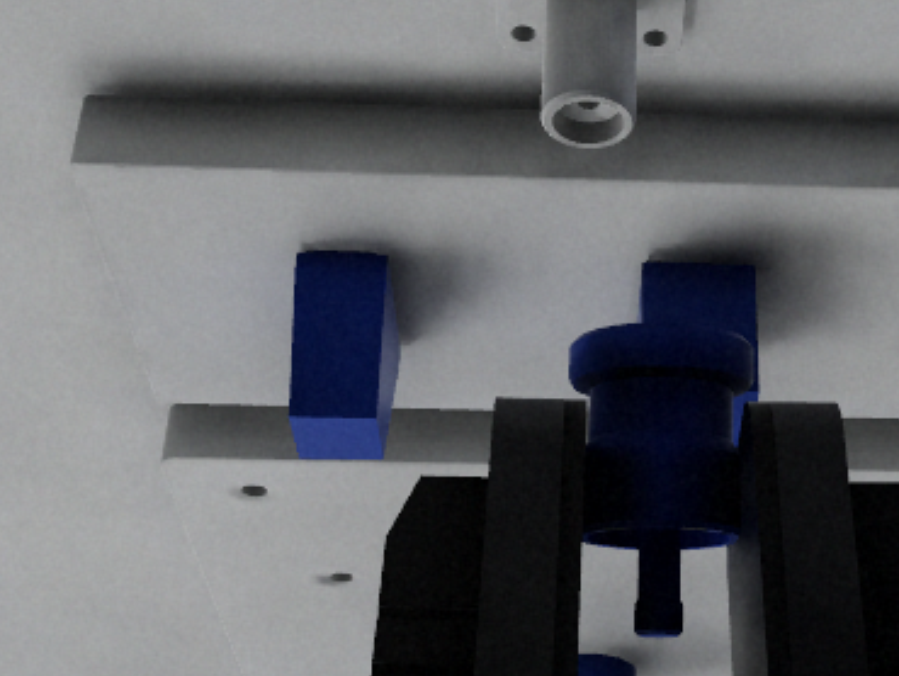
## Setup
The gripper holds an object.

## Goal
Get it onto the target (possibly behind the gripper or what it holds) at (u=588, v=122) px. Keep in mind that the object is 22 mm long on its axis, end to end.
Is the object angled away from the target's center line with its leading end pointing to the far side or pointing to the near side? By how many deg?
near side, 15°
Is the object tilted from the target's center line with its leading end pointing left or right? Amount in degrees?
0°
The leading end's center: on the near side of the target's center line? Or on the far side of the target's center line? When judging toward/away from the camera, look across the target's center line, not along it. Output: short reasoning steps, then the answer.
Leading end at (661, 344), target at (588, 122)
Gap along the axis ≈ 24.0 mm
Pushed straight on, it lands at (661, 100)
Its miss has a component of 23.1 px to the near side
Scale that way ≈ 6.91 px/mm
Offset = 23.1 / 6.91 = 3.3 mm
So: near side
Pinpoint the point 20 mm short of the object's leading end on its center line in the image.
(658, 602)
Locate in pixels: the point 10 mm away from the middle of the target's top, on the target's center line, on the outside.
(585, 218)
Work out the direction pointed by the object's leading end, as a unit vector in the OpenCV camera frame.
[0.00, -0.95, 0.31]
